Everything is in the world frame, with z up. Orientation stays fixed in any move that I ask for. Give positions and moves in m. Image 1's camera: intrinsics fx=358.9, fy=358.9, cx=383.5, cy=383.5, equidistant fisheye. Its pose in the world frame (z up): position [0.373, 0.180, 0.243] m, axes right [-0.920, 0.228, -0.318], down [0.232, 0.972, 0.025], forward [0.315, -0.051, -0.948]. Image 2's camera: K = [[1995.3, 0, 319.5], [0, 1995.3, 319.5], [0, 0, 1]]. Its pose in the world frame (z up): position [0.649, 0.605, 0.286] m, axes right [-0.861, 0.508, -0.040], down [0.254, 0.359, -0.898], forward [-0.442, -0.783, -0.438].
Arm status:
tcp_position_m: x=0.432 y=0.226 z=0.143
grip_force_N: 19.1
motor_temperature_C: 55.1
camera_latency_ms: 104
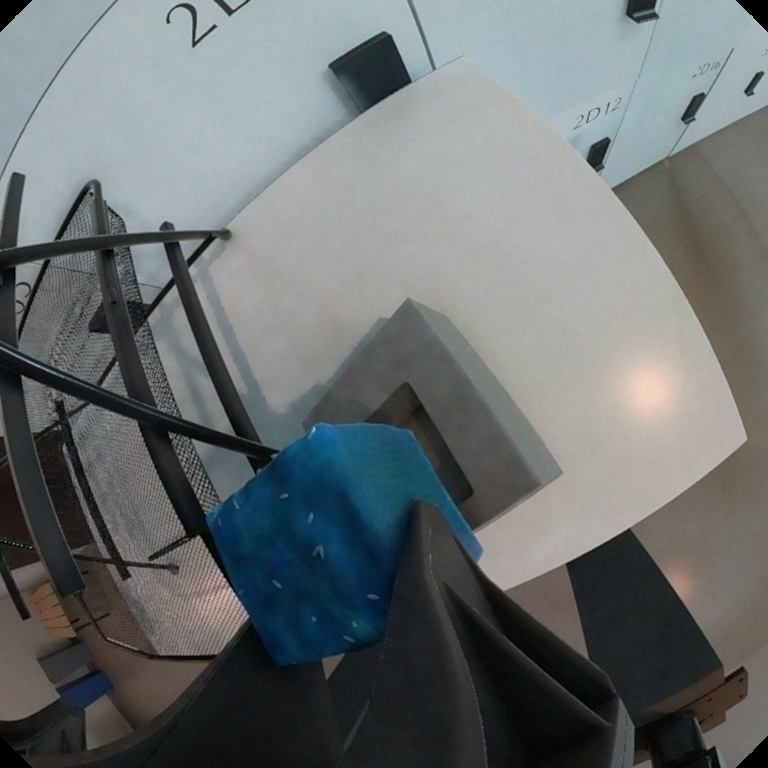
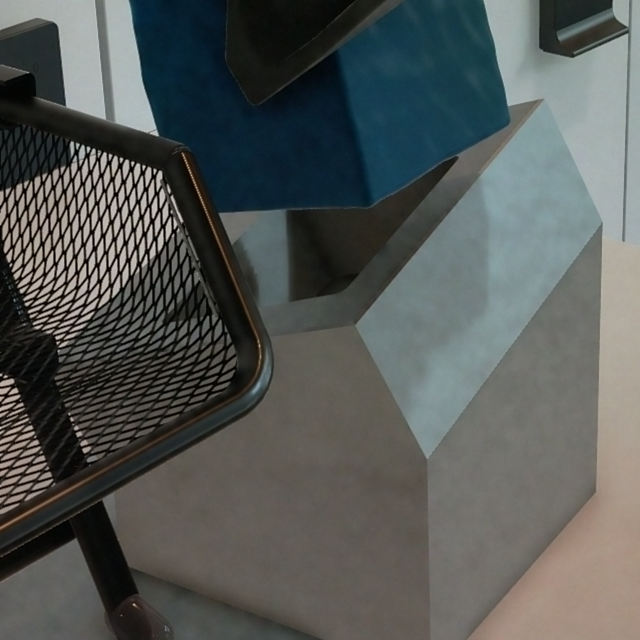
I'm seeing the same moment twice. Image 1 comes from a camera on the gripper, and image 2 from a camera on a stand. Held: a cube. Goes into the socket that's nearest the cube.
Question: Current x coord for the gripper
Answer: 0.432 m
